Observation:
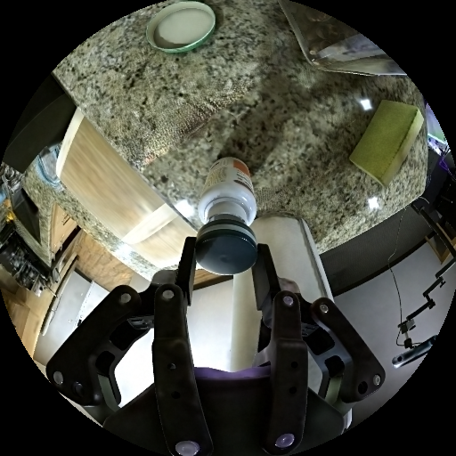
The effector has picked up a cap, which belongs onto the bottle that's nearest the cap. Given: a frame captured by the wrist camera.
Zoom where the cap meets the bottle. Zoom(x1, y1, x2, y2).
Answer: zoom(180, 180, 280, 280)
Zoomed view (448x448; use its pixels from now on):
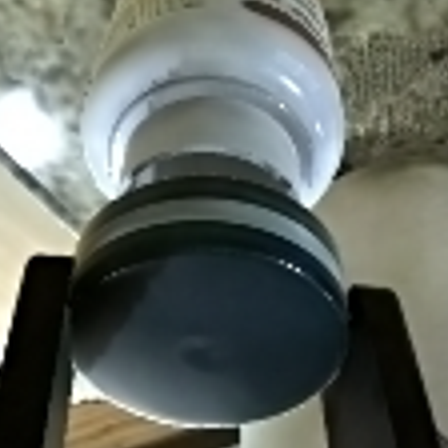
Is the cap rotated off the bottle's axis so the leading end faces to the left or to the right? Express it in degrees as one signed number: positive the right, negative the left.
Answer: -0.2
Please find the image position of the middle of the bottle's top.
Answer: [207, 223]
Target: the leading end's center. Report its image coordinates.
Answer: [207, 281]
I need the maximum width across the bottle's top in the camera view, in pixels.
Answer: 192
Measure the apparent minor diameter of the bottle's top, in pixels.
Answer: 144
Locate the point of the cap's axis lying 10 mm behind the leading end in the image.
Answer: [204, 332]
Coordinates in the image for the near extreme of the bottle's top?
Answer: [211, 144]
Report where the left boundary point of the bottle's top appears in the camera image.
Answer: [110, 217]
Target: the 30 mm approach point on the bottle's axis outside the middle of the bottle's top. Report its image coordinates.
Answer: [198, 370]
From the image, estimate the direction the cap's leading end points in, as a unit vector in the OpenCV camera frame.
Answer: [0.03, -0.65, 0.76]
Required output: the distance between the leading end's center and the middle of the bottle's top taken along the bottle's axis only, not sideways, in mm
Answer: 15
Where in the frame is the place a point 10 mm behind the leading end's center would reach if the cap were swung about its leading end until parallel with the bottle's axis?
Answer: [204, 333]
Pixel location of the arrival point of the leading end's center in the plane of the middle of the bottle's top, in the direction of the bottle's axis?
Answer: [210, 216]
